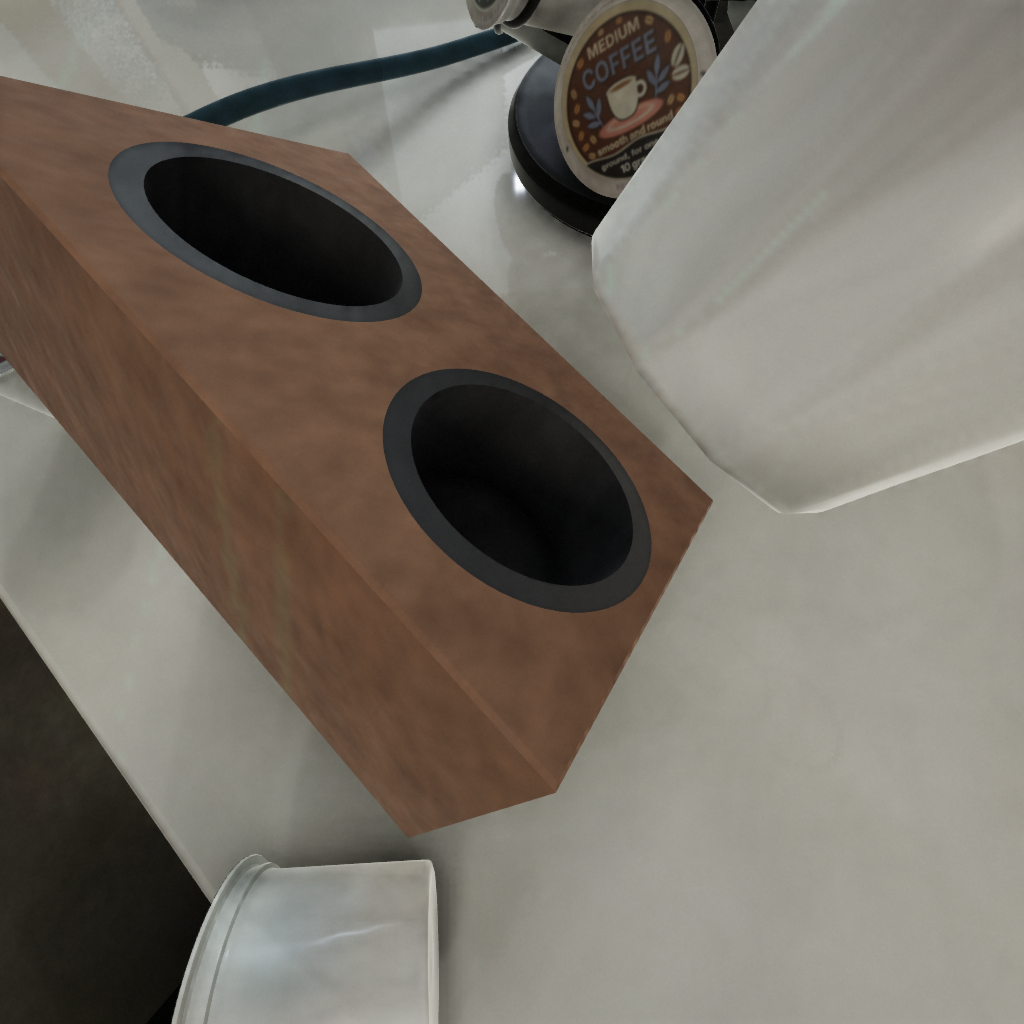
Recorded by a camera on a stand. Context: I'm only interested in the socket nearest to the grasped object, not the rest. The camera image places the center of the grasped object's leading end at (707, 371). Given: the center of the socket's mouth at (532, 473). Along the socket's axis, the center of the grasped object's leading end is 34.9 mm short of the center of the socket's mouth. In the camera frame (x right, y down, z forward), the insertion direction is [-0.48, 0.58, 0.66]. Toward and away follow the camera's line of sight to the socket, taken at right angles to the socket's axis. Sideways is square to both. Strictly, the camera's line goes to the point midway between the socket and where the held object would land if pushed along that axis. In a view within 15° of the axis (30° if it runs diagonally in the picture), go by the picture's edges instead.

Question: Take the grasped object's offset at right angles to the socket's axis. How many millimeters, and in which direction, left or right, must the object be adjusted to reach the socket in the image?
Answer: 8.8 mm, left

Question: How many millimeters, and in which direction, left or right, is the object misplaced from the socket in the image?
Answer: 8.8 mm, right

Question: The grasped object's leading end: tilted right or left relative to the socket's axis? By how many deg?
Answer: Left, 8.9°

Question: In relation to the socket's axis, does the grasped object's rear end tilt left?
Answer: No

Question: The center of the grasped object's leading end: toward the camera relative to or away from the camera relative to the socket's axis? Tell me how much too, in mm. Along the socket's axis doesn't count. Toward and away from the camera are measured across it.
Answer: Toward, 12.3 mm

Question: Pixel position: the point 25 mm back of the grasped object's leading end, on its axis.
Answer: (1004, 143)

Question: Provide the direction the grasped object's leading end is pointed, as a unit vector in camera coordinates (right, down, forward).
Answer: [-0.59, 0.47, 0.66]

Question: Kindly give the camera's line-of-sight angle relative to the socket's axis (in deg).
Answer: 53.9°

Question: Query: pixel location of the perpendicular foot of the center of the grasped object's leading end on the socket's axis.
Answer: (668, 304)

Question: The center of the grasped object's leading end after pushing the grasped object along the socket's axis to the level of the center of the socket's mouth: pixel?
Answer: (541, 541)

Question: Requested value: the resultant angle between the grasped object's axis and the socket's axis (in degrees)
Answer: 8.9°
